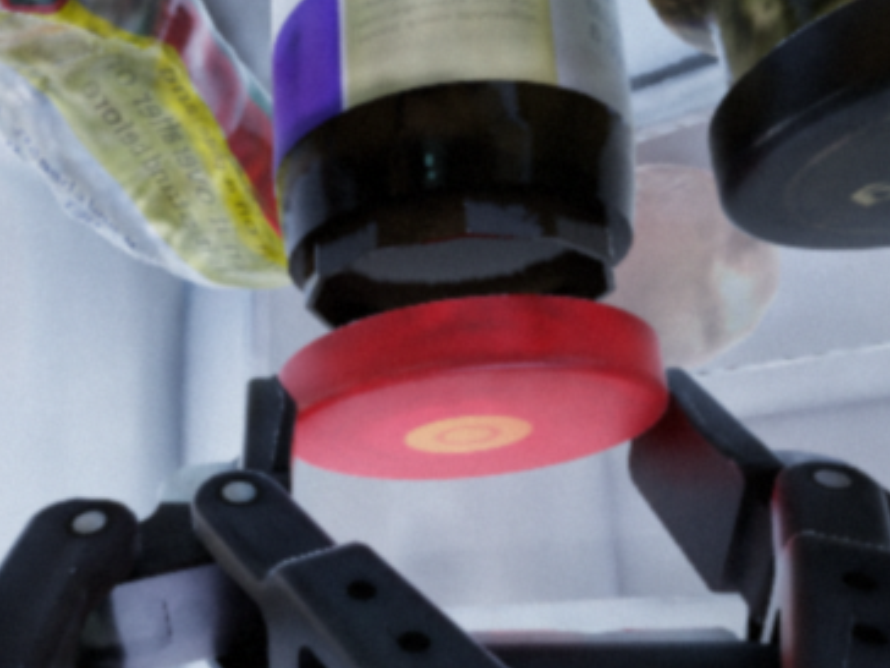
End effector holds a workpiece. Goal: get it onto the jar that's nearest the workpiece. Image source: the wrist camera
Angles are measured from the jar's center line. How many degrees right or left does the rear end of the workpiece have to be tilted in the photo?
2° left.

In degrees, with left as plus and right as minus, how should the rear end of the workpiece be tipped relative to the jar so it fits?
+2°

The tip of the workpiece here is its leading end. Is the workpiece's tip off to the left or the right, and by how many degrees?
The left, 2°

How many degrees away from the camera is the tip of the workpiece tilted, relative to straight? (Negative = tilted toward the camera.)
4°

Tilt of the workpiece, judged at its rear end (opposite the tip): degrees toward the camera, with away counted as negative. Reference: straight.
4°

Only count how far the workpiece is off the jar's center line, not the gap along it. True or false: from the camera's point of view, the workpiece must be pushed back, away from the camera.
True

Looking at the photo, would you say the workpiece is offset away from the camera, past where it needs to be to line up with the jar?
No
